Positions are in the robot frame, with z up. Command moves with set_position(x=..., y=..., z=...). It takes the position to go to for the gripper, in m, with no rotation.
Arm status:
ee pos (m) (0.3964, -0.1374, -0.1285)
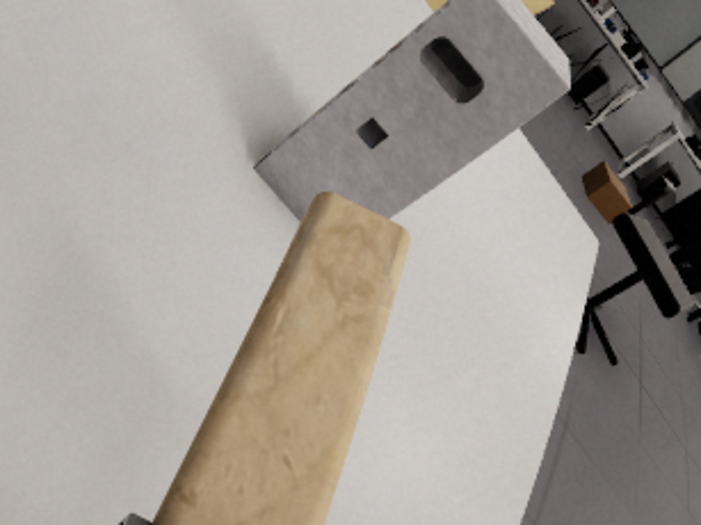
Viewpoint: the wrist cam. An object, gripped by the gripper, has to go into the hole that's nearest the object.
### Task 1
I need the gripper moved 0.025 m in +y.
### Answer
set_position(x=0.3964, y=-0.1124, z=-0.1285)
